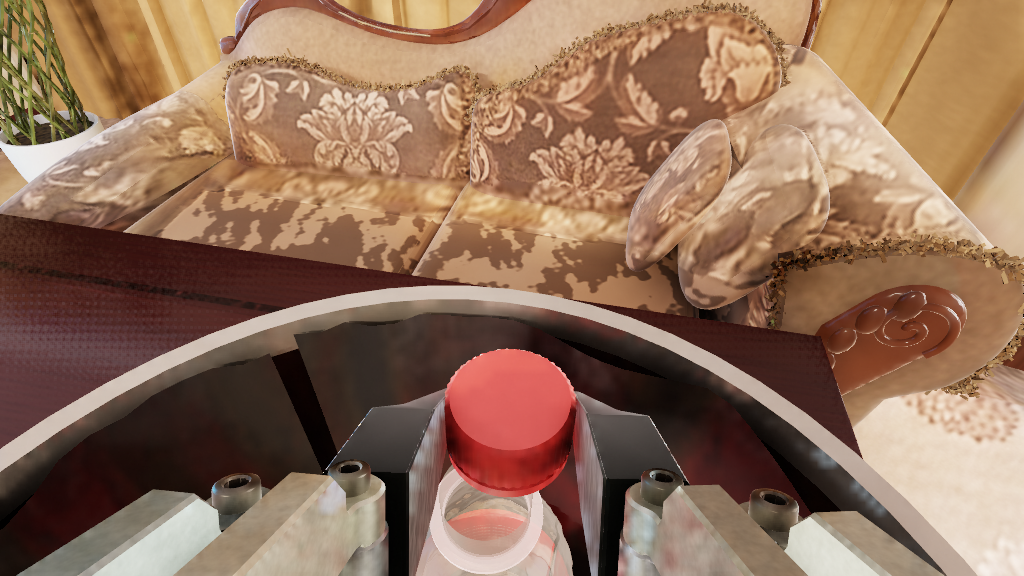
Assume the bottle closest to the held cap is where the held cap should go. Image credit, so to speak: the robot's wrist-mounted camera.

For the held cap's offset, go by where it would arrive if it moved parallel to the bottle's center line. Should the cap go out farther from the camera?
No
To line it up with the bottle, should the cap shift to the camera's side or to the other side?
the camera's side
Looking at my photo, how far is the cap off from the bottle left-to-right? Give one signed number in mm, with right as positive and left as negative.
+6 mm
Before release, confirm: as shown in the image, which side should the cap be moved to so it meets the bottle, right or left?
Left
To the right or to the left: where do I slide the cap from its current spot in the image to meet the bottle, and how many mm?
To the left, 6 mm
